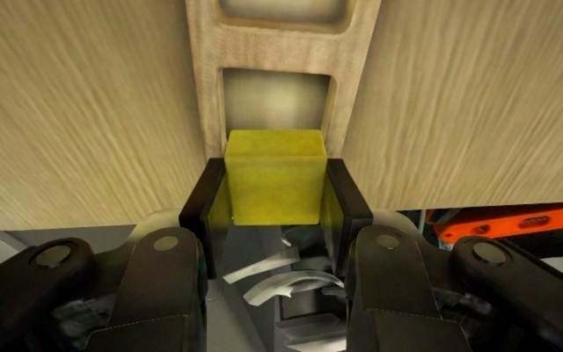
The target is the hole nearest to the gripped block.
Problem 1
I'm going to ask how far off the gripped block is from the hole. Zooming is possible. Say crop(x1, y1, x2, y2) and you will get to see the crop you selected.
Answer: crop(140, 20, 410, 290)
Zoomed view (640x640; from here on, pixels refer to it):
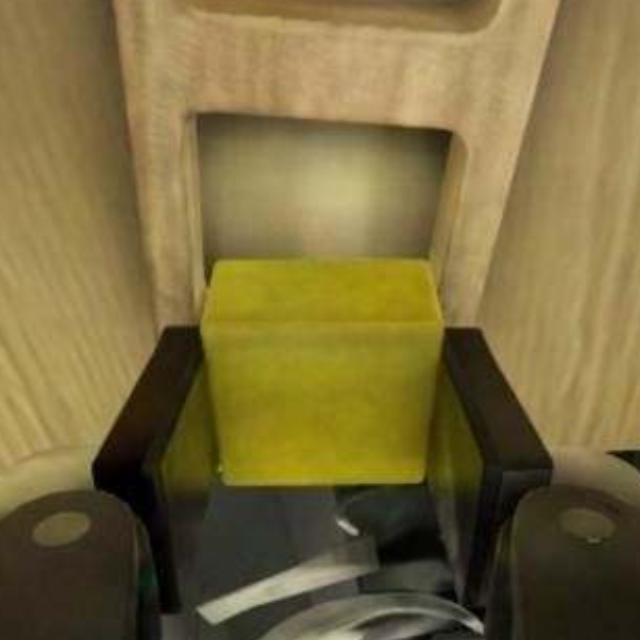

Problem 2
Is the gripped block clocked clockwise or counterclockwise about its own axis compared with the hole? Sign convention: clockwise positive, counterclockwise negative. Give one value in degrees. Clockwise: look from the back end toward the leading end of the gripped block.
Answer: -4

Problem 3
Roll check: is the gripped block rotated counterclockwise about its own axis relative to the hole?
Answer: Yes

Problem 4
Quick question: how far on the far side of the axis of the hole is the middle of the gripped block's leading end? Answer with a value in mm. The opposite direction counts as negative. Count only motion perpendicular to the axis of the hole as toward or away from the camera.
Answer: 14

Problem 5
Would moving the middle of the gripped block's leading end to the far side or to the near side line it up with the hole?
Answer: Near side

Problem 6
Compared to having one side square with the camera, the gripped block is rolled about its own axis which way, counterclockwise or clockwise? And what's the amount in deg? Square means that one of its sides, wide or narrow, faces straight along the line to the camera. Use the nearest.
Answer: 0 degrees

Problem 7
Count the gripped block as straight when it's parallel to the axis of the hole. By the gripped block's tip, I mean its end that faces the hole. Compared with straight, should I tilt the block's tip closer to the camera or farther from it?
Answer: Closer to the camera.

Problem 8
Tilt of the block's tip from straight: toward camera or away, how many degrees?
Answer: Away, 3°

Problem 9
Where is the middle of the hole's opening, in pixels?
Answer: (320, 244)

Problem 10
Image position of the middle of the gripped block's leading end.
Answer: (322, 341)

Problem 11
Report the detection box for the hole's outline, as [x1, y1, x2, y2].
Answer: [180, 108, 477, 348]

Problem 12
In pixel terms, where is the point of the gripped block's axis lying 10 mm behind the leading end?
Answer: (322, 381)

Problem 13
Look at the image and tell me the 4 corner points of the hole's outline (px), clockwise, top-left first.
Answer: (180, 108), (477, 131), (427, 348), (195, 335)

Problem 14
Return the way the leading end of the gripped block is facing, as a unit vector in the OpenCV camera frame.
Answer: [-0.02, -0.63, 0.78]

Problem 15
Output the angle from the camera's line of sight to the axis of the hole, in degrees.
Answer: 31

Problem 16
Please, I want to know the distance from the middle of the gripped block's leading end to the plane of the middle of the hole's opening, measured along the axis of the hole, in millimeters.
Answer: 6

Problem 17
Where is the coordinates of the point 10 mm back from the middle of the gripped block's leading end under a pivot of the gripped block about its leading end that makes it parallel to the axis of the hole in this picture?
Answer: (322, 383)

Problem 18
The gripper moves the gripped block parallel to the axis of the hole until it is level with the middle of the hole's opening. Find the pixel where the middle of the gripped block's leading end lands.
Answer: (322, 317)

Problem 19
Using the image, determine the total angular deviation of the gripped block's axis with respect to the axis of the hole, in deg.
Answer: 3
